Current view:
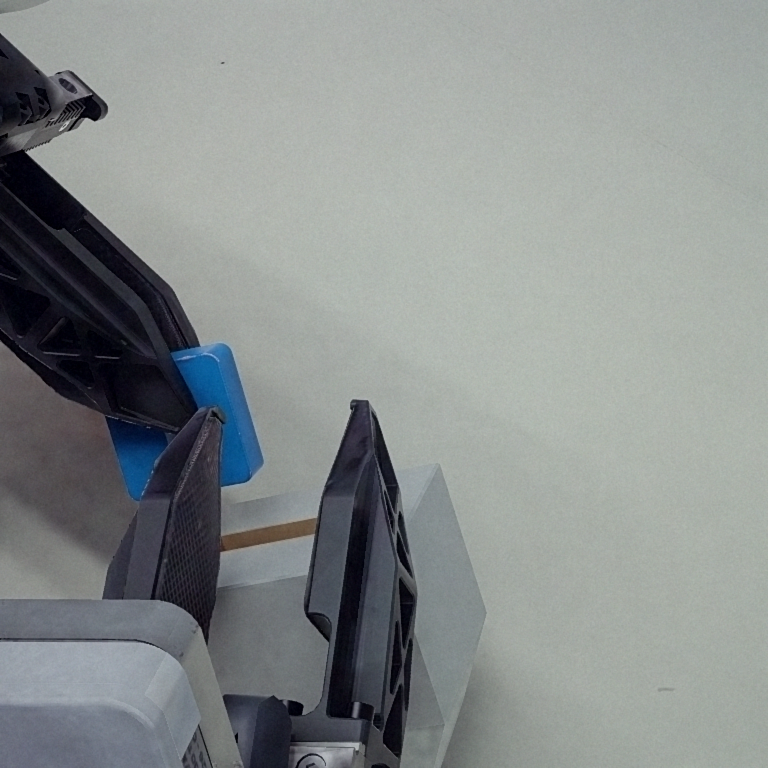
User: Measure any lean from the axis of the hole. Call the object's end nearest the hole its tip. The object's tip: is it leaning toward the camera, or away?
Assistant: toward
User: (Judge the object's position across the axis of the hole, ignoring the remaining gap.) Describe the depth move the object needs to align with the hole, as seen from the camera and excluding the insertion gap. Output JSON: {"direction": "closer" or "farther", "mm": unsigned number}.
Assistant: {"direction": "closer", "mm": 10.4}
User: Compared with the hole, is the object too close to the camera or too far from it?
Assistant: Too far
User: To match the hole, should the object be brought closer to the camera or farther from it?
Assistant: Closer
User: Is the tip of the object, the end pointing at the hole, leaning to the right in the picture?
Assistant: No
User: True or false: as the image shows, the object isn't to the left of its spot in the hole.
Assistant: False
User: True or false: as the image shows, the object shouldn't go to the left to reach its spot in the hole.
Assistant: True
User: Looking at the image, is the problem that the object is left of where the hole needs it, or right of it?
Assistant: It's left of it.
